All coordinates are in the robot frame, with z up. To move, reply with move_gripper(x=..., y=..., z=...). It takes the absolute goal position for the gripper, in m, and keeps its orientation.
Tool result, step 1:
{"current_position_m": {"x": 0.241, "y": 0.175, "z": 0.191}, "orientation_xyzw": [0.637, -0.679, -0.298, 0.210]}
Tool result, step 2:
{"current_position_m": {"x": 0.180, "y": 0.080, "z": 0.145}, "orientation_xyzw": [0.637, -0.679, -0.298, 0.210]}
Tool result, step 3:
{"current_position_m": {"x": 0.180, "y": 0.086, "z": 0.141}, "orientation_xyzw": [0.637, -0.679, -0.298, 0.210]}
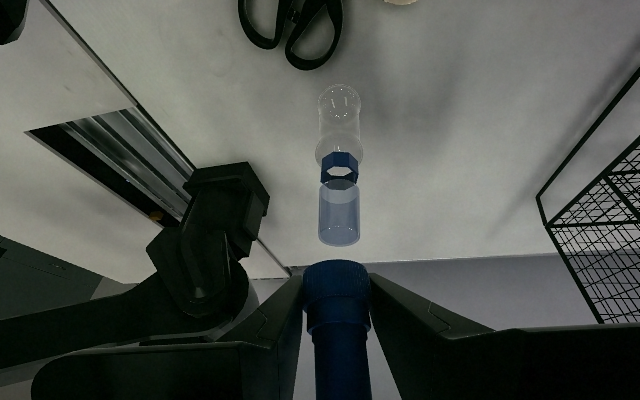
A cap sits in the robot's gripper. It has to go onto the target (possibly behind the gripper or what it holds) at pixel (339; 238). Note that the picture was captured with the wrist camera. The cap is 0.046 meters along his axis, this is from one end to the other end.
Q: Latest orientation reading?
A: [0.637, -0.679, -0.298, 0.210]
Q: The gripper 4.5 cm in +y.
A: move_gripper(x=0.180, y=0.131, z=0.141)
